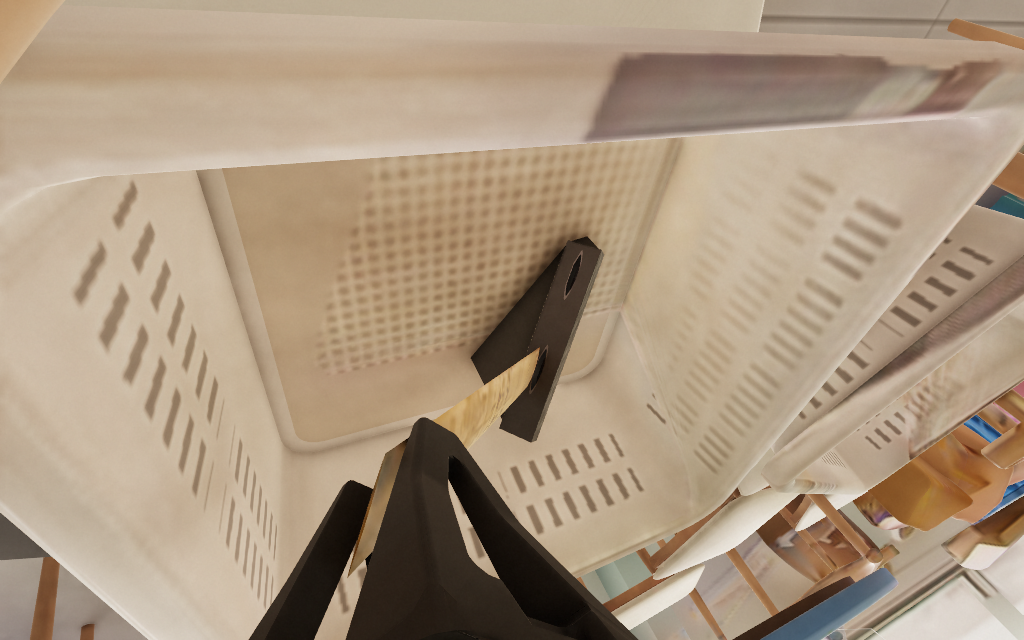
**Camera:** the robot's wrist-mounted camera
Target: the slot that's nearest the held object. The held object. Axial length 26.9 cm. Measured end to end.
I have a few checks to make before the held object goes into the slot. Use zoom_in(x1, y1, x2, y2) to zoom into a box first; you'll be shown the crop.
zoom_in(450, 320, 580, 450)
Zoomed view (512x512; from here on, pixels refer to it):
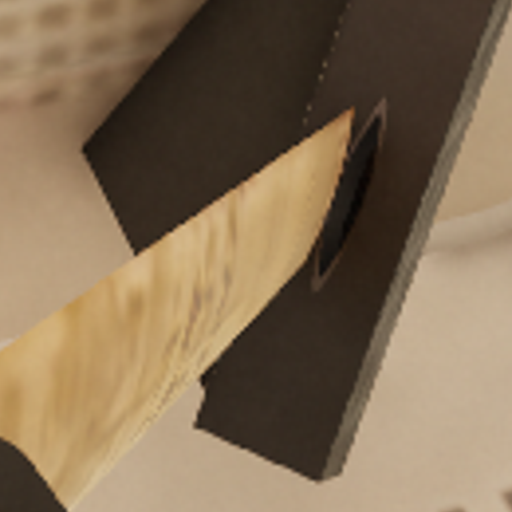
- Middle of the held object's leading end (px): (327, 187)
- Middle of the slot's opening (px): (350, 195)
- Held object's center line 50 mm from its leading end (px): (283, 226)
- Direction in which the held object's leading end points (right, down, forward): [0.19, -0.04, 0.98]
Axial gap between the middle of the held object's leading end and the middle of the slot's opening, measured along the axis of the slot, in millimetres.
Hard to tell from this far: roughly 0 to 11 mm. A closer look would help.
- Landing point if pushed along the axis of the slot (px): (334, 188)
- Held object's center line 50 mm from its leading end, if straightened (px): (247, 177)
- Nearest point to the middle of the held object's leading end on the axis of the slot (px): (343, 195)
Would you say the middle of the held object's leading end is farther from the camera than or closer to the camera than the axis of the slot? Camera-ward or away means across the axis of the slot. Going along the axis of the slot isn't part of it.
Farther
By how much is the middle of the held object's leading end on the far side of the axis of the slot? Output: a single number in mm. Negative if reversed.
3.4
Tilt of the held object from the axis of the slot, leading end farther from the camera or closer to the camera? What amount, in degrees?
Farther, 8°
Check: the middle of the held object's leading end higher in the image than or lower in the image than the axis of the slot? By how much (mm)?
Higher, 1.1 mm
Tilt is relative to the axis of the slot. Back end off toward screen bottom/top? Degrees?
Toward screen bottom, 9°
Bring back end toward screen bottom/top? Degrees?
Toward screen top, 9°
